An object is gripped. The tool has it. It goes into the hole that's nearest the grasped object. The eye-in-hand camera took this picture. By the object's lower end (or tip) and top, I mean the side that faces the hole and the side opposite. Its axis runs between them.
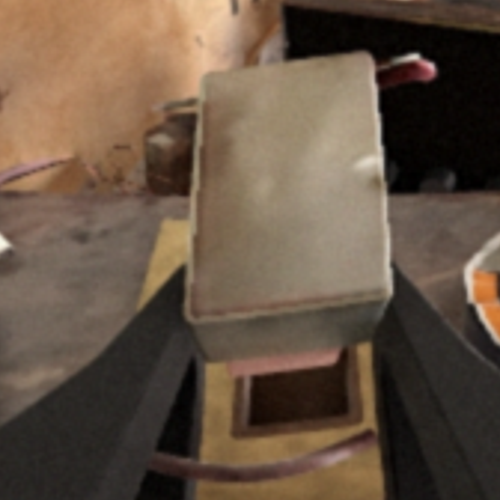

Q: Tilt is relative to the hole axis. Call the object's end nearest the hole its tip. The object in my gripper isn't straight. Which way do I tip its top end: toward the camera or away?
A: Away from the camera.

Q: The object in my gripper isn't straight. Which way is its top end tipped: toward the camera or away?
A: Toward the camera.

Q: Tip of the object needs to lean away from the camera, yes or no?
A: No

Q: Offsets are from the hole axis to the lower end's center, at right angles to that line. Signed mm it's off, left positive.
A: 2.3 mm

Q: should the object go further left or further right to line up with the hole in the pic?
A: further right

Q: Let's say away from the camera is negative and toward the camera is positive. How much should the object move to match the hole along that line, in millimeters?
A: -3.2 mm
